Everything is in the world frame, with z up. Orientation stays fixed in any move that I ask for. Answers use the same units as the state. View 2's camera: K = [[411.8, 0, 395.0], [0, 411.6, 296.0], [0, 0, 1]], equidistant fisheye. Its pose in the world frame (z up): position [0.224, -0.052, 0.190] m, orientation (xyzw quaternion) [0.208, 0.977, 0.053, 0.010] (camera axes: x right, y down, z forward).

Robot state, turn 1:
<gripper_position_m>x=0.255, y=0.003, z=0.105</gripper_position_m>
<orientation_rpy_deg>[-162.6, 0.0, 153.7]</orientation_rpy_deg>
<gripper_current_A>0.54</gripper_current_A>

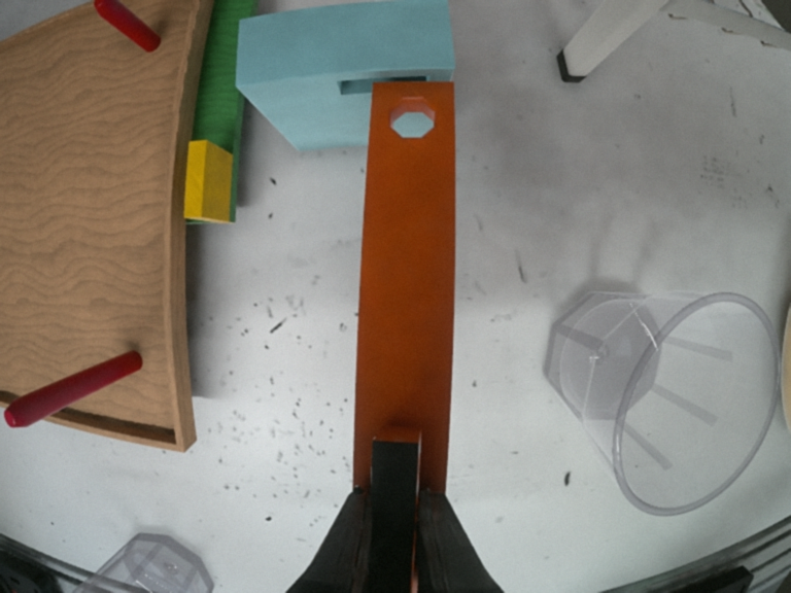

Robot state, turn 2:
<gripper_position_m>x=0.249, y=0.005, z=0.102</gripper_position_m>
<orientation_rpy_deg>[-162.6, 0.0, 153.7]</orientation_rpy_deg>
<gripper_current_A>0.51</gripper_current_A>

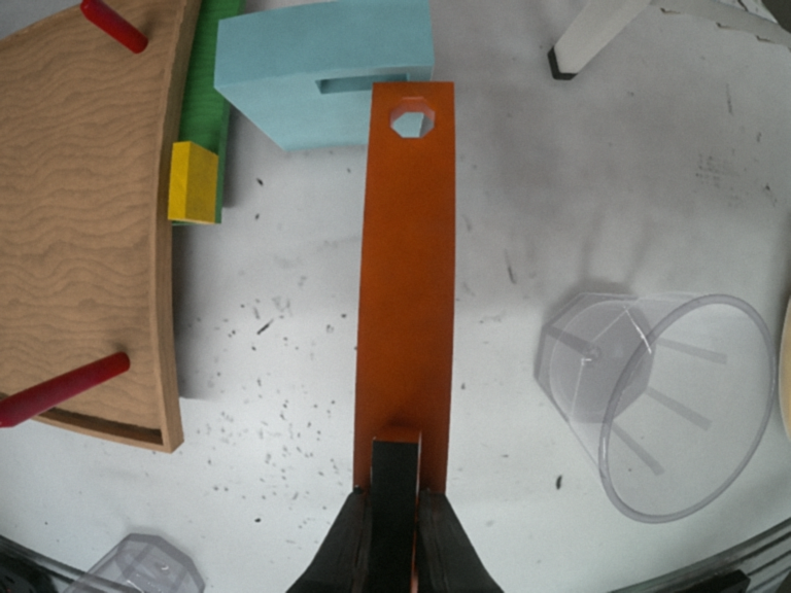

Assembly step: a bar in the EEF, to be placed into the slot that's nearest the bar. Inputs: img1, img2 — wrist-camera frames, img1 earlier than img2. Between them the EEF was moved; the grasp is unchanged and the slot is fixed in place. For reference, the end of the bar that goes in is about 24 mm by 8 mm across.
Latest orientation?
[-162.6, 0.0, 153.7]
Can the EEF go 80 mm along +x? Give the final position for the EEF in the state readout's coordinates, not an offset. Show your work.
Now at x=0.249, y=0.005, z=0.102
Move by x=0.080, y=0.000, z=0.000
x: 0.249 + 0.080 = 0.329
y: 0.005 + 0.000 = 0.005
z: 0.102 + 0.000 = 0.102
So: x=0.329, y=0.005, z=0.102
